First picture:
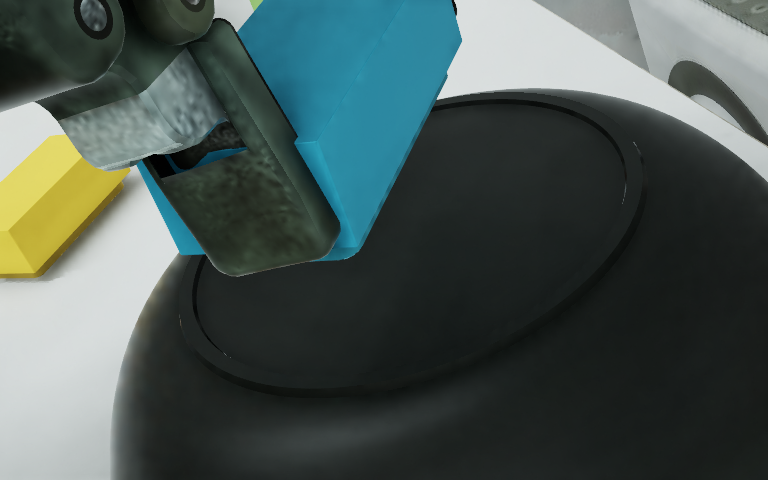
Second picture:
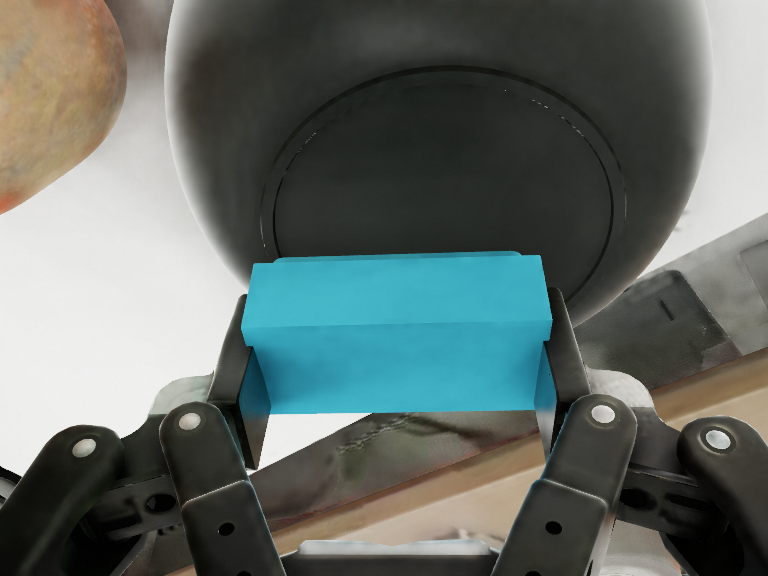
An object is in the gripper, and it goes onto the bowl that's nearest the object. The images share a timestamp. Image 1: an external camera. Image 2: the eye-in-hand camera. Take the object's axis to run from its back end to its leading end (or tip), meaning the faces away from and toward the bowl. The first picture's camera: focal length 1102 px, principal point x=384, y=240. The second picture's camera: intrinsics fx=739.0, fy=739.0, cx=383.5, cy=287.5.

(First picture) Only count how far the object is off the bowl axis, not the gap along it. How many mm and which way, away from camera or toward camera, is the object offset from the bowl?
9.4 mm toward the camera.

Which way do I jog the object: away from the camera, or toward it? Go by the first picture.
away

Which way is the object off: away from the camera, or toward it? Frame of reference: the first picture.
toward

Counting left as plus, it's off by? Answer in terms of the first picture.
6.3 mm

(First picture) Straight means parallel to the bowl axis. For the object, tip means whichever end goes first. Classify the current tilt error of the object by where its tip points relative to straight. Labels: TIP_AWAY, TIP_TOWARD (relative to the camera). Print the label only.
TIP_AWAY

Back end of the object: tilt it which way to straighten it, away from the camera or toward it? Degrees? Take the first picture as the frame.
Away from the camera, 1.6°

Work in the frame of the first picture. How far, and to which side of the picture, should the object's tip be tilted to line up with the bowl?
1.8° to the right
